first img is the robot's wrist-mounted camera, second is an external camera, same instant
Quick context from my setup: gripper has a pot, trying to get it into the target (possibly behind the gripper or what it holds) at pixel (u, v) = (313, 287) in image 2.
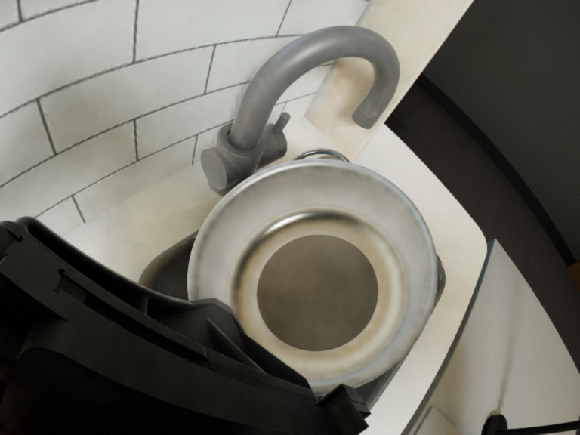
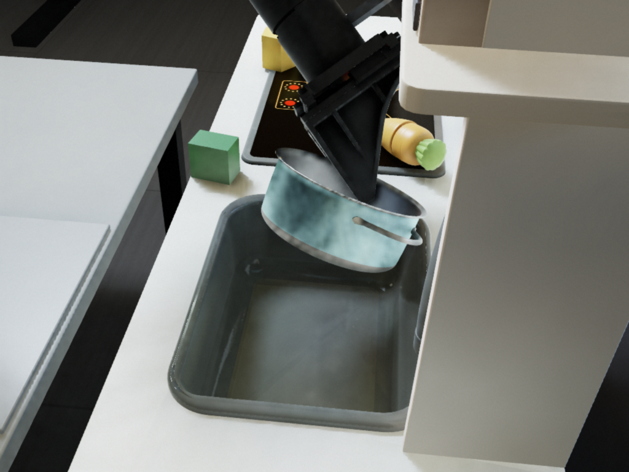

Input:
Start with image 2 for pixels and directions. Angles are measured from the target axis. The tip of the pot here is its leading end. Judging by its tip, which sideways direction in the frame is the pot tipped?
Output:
Left
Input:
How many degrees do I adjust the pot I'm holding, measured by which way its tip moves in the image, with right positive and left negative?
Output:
20°
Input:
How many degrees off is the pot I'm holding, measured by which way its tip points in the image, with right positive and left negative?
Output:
-20°
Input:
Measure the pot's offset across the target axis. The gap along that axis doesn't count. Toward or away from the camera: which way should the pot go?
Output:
Toward the camera
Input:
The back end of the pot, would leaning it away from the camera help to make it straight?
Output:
No
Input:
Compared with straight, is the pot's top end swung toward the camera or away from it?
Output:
The top end is swung away from the camera.
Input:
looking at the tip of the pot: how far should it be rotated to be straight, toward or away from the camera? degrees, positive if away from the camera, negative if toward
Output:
+22°
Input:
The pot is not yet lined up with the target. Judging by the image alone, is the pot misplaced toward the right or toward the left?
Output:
Toward the right
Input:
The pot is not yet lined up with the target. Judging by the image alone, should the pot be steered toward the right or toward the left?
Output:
Toward the left
